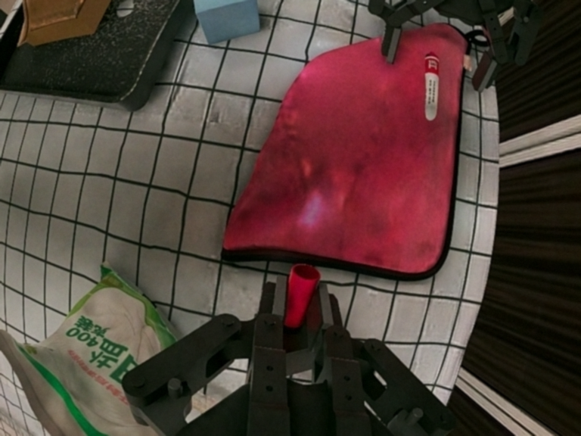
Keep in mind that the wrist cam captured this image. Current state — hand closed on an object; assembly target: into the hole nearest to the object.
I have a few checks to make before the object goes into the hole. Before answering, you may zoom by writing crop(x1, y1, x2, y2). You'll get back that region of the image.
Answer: crop(240, 260, 340, 360)
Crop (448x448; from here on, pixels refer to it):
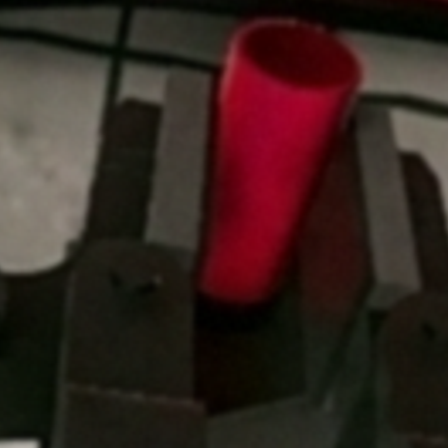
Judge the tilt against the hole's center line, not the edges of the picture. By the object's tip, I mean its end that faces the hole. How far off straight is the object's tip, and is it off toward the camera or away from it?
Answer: 5°, toward the camera
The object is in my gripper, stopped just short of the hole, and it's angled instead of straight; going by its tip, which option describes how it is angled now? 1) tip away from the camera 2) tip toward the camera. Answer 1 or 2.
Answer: 2
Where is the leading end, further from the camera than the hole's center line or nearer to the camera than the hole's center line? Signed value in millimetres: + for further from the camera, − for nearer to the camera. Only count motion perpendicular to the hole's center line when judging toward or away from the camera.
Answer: 0
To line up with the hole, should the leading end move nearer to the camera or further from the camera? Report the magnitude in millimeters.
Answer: 0 mm
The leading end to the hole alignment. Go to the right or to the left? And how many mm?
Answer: 0 mm
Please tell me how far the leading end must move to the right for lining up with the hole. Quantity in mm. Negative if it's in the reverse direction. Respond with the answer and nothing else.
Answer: 0
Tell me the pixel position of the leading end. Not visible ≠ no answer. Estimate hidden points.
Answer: (230, 271)
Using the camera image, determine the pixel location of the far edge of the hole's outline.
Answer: (240, 249)
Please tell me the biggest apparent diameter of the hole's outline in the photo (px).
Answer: 120 px
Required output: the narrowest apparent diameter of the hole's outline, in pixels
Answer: 85 px
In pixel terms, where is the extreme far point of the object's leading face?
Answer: (240, 241)
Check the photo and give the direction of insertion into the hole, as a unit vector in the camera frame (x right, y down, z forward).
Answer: [-0.22, 0.87, 0.44]
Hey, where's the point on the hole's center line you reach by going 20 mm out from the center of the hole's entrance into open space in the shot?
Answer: (261, 187)
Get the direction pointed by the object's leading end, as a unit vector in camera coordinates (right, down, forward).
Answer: [-0.23, 0.90, 0.36]
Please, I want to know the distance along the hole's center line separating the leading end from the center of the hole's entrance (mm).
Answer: 3 mm
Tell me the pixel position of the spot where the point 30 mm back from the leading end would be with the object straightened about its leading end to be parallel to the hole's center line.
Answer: (284, 111)
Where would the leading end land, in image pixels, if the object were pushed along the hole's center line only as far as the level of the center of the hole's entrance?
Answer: (225, 286)
